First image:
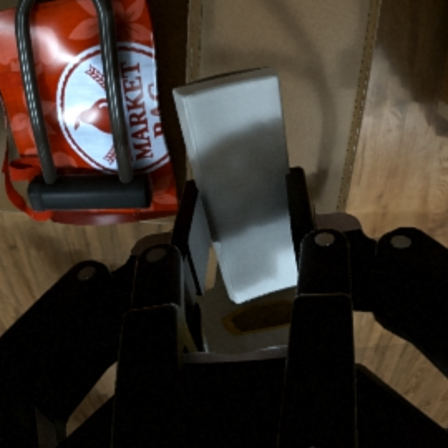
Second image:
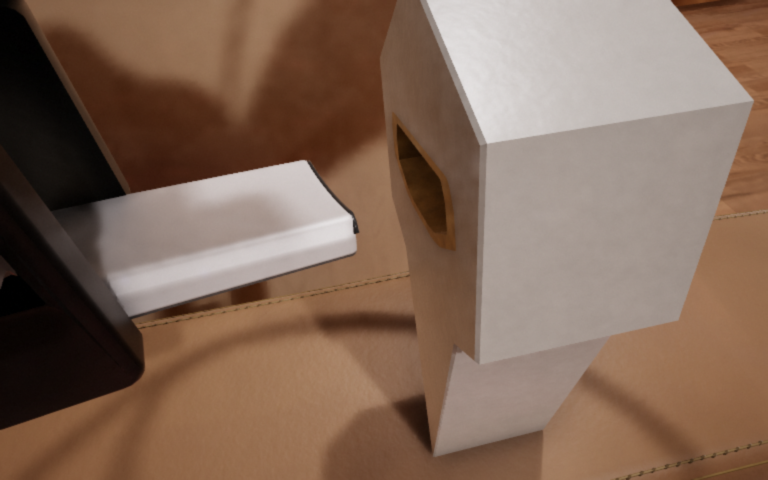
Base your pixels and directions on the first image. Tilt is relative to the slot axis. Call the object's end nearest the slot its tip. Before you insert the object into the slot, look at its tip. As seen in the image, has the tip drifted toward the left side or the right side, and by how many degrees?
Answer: The right side, 11 degrees
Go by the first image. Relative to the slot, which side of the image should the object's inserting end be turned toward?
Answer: Left
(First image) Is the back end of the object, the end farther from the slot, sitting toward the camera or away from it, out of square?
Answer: Toward the camera
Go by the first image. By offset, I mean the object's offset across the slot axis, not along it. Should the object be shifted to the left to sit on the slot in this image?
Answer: No
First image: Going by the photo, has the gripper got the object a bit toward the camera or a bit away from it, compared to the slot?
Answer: A bit toward the camera, 1.2 mm.
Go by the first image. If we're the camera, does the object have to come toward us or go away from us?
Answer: away from us
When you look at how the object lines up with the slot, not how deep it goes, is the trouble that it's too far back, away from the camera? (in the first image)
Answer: No
